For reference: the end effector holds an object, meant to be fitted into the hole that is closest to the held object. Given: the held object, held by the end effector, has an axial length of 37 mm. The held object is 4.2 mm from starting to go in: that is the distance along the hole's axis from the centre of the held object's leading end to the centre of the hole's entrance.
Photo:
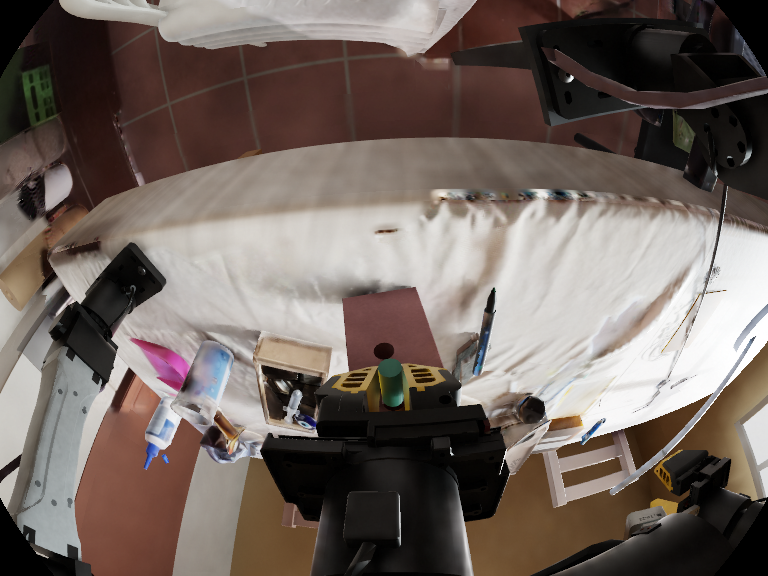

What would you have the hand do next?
Tilt the object's rear end 4 degrees to the near side, pivoting on its leading end. Then slide it straight in.
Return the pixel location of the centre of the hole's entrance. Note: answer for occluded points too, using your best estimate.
(393, 400)
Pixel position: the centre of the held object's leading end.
(393, 398)
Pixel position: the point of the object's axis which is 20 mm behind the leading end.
(391, 382)
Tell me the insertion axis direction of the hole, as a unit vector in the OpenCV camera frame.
[0.07, 0.74, 0.66]
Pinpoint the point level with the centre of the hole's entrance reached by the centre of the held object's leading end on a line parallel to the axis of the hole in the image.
(393, 400)
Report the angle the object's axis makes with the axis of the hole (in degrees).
4
